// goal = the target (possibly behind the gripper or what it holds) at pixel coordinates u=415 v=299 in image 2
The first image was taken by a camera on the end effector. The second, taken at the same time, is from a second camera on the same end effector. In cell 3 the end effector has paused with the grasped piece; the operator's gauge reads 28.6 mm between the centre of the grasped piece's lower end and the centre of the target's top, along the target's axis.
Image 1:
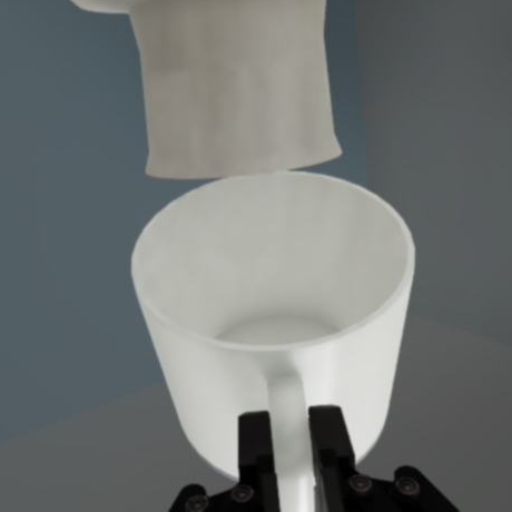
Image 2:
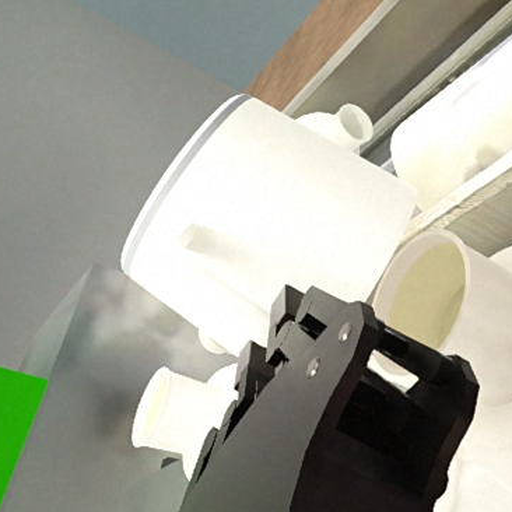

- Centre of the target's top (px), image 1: (243, 160)
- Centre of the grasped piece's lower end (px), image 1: (270, 244)
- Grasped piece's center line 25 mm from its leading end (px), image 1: (274, 301)
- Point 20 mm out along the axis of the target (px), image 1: (249, 221)
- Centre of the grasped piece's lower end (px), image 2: (350, 286)
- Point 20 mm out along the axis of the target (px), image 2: (377, 282)
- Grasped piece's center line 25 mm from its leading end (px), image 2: (296, 251)
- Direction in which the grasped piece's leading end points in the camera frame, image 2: [0.83, 0.55, 0.07]
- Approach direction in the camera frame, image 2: [0.80, 0.41, 0.44]
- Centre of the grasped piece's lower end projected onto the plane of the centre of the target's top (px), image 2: (407, 310)
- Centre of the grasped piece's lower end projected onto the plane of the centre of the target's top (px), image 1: (262, 158)
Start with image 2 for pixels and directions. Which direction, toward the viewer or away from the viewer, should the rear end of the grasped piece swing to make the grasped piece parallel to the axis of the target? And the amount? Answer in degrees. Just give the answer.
21 degrees toward
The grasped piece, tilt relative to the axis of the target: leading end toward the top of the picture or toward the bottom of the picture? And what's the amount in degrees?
9 degrees down
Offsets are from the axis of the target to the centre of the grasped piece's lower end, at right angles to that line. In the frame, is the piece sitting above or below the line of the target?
Below
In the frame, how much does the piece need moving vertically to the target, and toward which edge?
5.5 mm, toward the top edge
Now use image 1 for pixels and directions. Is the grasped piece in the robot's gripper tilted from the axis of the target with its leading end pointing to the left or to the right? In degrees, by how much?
1 degree right
